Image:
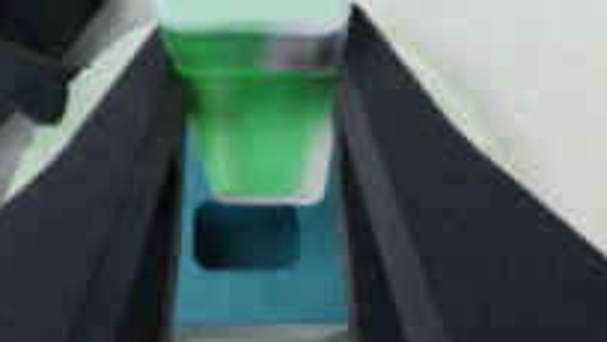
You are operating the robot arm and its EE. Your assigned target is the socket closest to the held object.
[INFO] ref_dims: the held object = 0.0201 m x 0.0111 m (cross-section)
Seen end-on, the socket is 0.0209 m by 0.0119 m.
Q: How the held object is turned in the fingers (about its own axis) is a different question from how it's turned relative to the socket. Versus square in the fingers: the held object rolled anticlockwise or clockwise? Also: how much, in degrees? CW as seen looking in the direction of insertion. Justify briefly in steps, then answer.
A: Across its leading end, its midline runs from [212, 170] to [324, 172]
Square in the fingers, that would run from [212, 172] to [324, 170]
So it's rolled about 2° clockwise
=> Clockwise, 2°
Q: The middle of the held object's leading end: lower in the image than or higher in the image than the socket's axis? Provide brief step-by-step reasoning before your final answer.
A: Leading end at [268, 171], socket at [247, 234]
Gap along the axis ≈ 20.2 mm
Pushed straight in, it lands at [245, 195]
Its miss has a component of 39.7 px toward the top of the picture
Scale that way ≈ 5.63 px/mm
Offset = 39.7 / 5.63 = 7.1 mm
=> Higher
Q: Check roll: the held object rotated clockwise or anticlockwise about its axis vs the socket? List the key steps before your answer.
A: Across its leading end, its midline runs from [212, 170] to [324, 172]
Matched to the socket, that would run from [212, 173] to [324, 169]
So it's rolled about 3° clockwise
=> Clockwise
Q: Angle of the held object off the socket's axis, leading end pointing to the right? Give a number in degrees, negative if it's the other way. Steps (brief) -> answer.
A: Leading end at [268, 171]
50 mm back along its center line: [261, 87]
If it were straight, that would be at [351, 86]
The difference has a component of 87.4 px to the left
At about 7.21 px/mm, that's 87.4 / 7.21 = 12.1 mm
Its tail end leans asin(12.1 / 50) = 14° that way, so its leading end points to the right
=> +14
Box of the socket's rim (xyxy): [192, 200, 300, 270]
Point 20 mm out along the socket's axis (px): [270, 214]
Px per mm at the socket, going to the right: 5.1
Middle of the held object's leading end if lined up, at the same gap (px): [270, 214]
